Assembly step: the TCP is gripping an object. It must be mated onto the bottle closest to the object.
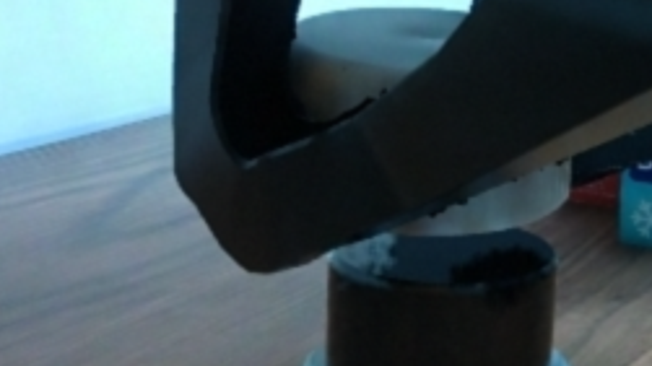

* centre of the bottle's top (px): (446, 247)

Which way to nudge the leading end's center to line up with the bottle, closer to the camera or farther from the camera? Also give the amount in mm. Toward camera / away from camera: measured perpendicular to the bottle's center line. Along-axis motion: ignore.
5.6 mm farther

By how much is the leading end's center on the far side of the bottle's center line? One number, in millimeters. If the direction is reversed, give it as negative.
-5.6

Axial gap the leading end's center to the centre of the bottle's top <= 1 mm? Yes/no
no

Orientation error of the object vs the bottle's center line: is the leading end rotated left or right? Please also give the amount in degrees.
0 degrees
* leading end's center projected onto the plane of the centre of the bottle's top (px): (420, 263)
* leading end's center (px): (424, 181)
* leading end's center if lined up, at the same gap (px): (450, 168)
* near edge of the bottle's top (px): (445, 285)
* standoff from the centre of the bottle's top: 9.1 mm
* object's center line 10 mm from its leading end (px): (428, 89)
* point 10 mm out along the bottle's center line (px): (450, 160)

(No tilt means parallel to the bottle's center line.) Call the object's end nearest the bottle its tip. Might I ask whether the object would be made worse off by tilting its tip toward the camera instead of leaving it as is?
No

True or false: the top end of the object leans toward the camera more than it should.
True
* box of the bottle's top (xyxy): [328, 215, 558, 285]
